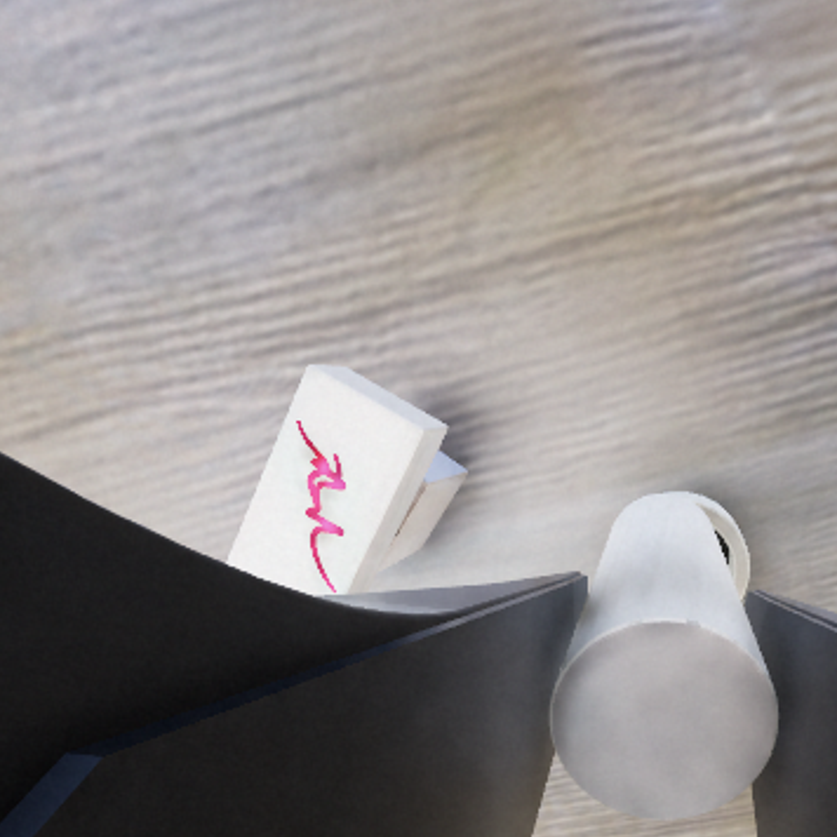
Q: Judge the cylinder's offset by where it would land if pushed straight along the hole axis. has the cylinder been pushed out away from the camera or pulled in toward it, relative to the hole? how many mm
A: pulled in toward the camera, 8 mm
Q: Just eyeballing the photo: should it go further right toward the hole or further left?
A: It should go further right.
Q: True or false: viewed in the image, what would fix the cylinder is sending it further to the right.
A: True
